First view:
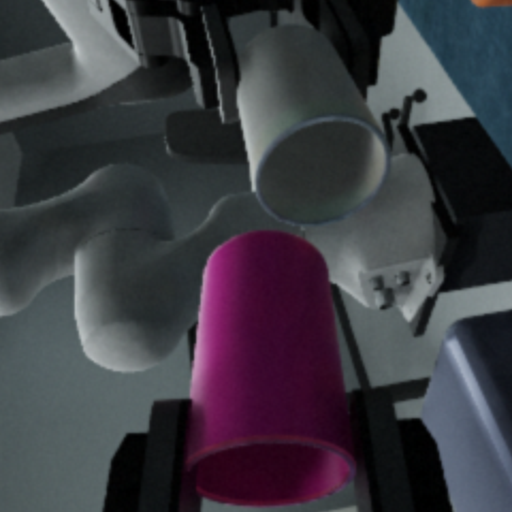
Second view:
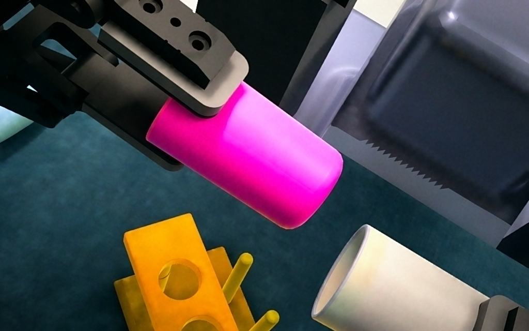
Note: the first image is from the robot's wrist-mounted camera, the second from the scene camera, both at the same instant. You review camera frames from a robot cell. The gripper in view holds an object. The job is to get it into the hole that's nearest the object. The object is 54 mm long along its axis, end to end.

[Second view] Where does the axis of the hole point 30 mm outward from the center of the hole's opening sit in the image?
[261, 223]
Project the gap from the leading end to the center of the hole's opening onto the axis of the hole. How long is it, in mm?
18.9 mm
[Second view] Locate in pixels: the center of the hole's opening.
[338, 270]
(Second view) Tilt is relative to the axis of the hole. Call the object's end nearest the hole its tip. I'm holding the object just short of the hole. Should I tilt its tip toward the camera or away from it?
Toward the camera.
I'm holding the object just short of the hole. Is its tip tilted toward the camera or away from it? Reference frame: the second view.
Away from the camera.
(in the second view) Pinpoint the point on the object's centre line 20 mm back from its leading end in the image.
[268, 158]
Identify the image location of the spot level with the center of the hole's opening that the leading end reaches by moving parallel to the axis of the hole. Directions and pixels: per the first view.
[253, 212]
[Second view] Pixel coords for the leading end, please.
[319, 196]
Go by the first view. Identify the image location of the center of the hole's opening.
[323, 176]
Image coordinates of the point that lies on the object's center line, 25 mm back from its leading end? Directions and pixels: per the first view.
[269, 351]
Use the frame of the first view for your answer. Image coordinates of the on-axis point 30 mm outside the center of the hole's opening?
[355, 260]
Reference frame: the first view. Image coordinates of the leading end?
[266, 264]
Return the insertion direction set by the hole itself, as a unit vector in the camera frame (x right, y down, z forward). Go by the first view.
[-0.19, -0.74, 0.64]
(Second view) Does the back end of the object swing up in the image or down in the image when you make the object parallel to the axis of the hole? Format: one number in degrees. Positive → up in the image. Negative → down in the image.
-5
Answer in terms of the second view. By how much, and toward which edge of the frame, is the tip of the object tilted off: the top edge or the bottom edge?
5° toward the bottom edge
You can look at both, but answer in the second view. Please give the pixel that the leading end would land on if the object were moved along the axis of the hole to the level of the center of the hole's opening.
[371, 227]
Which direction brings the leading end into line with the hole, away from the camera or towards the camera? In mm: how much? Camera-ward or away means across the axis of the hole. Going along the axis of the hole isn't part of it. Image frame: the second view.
11.8 mm away
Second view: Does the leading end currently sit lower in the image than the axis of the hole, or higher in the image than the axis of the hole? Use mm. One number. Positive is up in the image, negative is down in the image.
17.2
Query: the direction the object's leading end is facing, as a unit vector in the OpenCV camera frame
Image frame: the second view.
[0.80, 0.59, 0.08]
